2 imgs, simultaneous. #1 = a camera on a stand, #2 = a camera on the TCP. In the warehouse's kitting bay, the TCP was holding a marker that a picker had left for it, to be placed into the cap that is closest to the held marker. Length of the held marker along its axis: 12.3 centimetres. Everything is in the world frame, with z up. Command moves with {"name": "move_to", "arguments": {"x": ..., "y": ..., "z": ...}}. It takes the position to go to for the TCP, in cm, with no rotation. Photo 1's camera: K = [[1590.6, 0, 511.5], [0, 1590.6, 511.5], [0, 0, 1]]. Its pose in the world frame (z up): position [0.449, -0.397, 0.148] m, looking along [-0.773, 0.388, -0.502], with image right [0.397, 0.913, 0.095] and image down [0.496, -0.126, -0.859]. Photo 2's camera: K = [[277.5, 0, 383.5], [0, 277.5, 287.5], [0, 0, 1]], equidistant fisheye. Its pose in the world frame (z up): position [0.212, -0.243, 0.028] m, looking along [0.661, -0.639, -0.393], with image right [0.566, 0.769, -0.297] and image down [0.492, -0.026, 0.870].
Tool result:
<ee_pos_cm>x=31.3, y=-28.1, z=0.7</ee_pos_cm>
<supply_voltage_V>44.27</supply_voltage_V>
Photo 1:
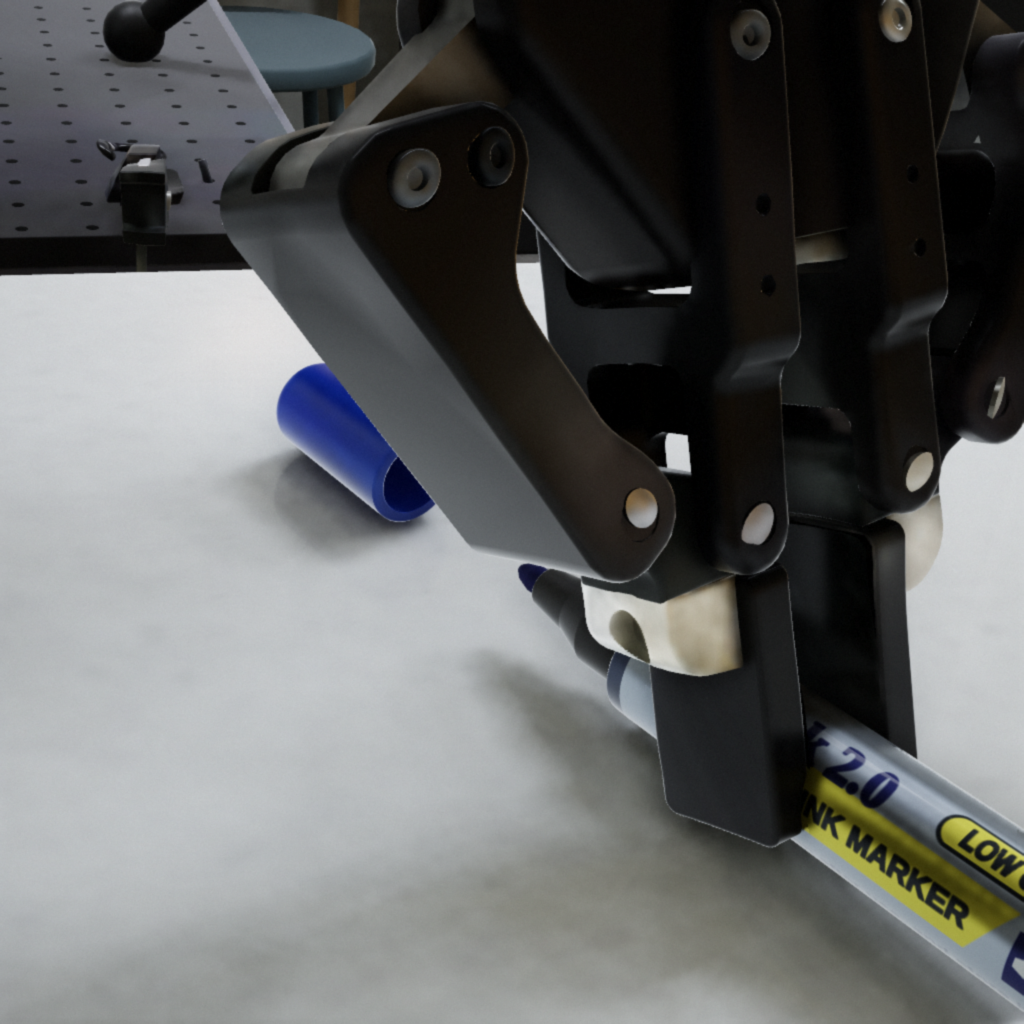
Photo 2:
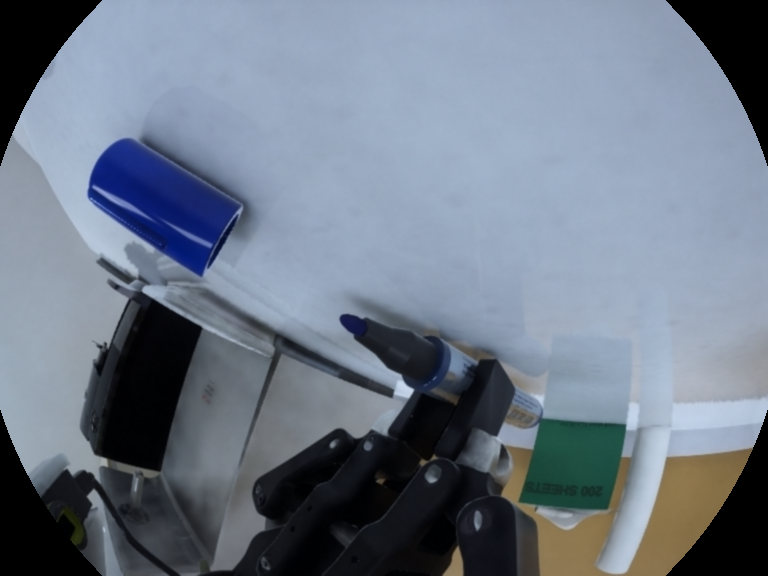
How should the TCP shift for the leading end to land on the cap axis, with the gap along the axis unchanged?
{"name": "move_to", "arguments": {"x": 31.2, "y": -27.8, "z": 0.6}}
